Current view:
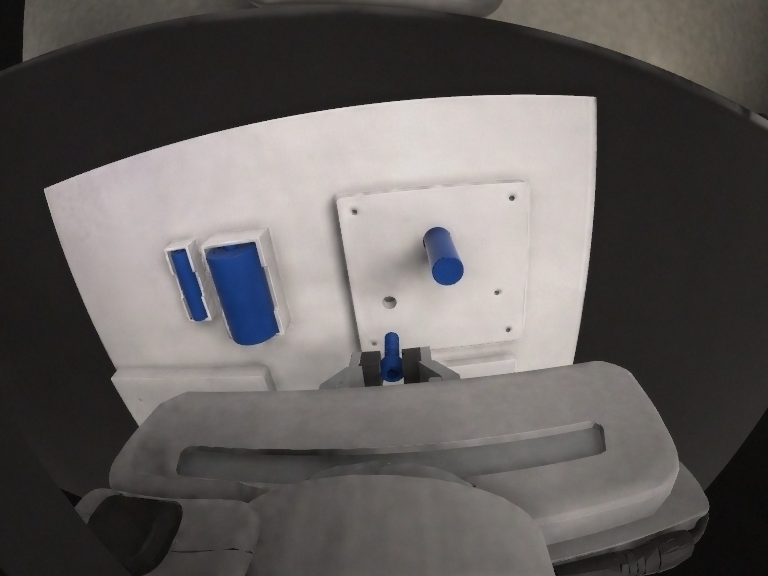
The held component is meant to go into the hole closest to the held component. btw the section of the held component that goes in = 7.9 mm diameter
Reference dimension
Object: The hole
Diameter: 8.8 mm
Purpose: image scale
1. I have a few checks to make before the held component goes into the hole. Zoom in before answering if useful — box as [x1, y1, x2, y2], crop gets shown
[350, 280, 450, 380]
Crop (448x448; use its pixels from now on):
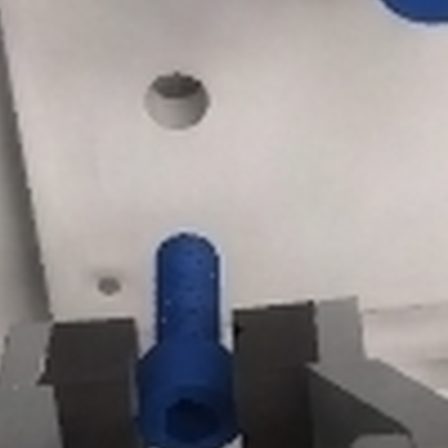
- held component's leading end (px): [186, 257]
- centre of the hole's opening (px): [176, 102]
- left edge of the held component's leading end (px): [154, 257]
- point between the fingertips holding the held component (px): [190, 358]
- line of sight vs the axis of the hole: 29.6°
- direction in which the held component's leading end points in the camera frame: [0.00, -0.57, 0.82]
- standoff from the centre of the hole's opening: 32.8 mm
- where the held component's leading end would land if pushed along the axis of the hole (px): [184, 123]
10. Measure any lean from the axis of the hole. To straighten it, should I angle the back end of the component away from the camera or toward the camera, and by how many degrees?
Toward the camera, 7.1 degrees
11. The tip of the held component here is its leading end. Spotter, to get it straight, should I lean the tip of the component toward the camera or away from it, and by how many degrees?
Away from the camera, 7.1°
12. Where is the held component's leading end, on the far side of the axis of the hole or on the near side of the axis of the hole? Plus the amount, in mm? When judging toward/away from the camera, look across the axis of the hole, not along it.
3.3 mm to the far side
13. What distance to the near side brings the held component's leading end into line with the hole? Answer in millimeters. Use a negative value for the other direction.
3.3
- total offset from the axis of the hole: 3.5 mm
